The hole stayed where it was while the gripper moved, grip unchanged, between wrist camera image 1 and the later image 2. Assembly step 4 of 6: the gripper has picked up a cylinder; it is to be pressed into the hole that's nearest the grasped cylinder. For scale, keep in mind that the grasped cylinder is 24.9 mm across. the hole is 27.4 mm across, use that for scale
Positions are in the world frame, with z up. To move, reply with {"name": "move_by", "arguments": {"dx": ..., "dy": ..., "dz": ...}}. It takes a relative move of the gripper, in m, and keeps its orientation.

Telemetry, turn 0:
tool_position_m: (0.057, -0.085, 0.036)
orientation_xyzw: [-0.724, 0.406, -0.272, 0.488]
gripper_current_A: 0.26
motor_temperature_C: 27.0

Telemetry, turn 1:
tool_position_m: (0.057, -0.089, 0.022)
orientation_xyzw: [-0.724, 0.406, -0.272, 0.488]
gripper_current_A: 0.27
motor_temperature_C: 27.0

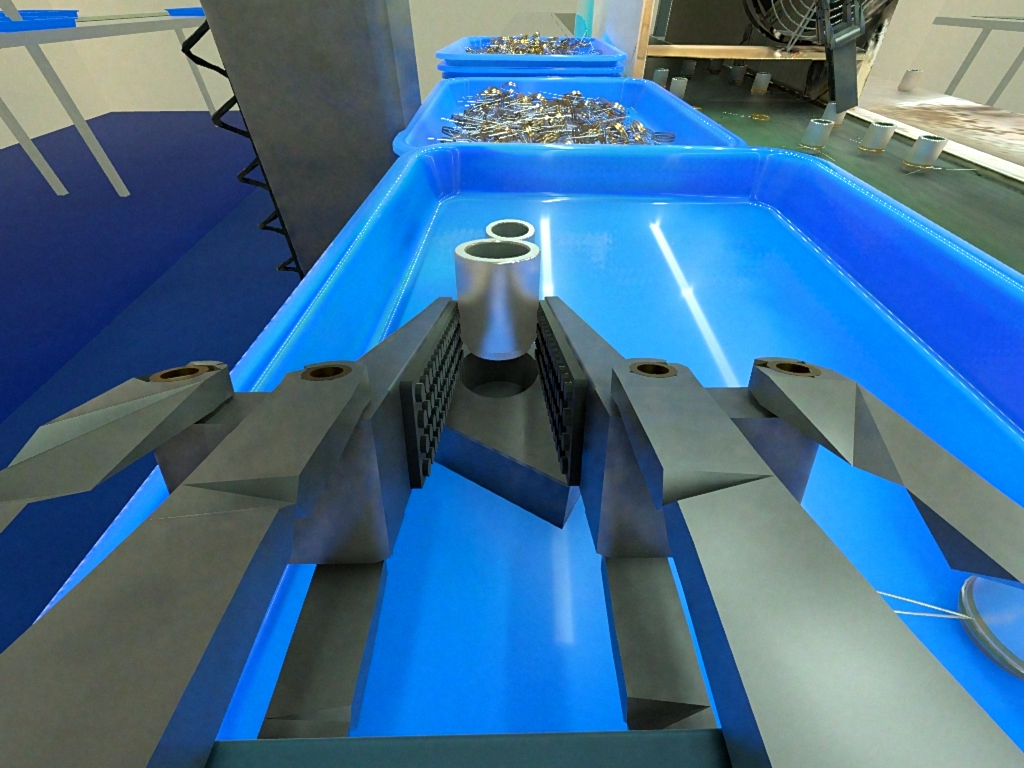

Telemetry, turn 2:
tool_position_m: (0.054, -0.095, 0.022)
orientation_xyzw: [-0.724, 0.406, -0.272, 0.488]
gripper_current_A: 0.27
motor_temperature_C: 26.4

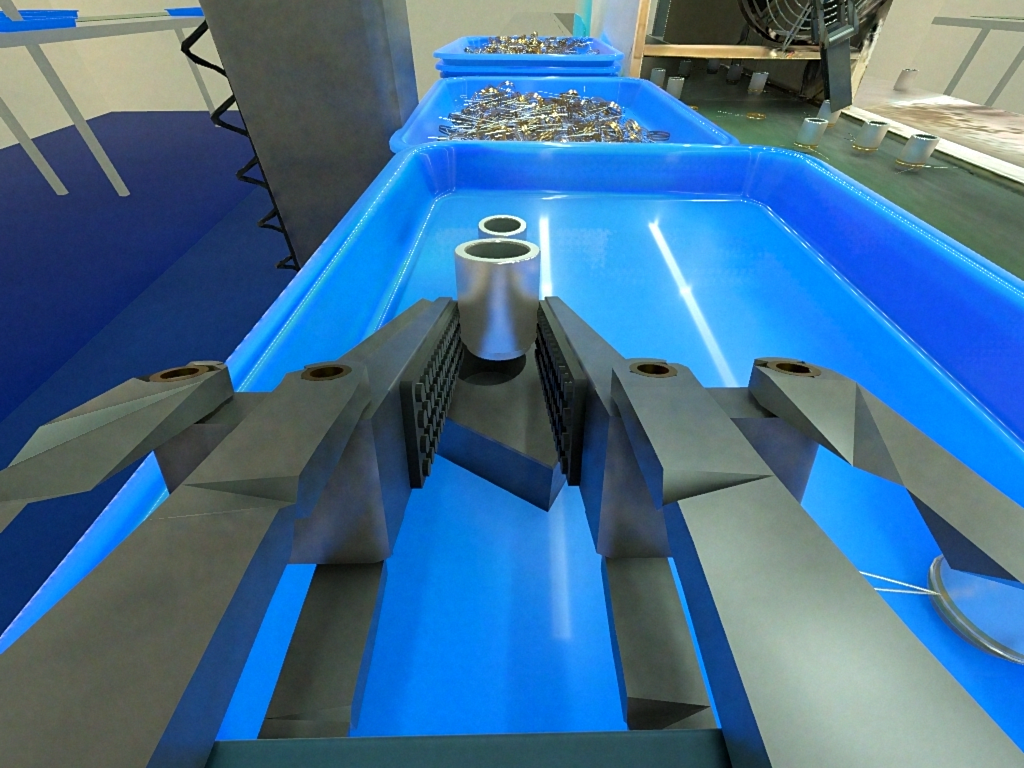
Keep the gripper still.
{"name": "move_by", "arguments": {"dx": 0.000, "dy": 0.000, "dz": 0.000}}

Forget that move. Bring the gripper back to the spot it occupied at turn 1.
{"name": "move_by", "arguments": {"dx": 0.003, "dy": 0.006, "dz": 0.000}}
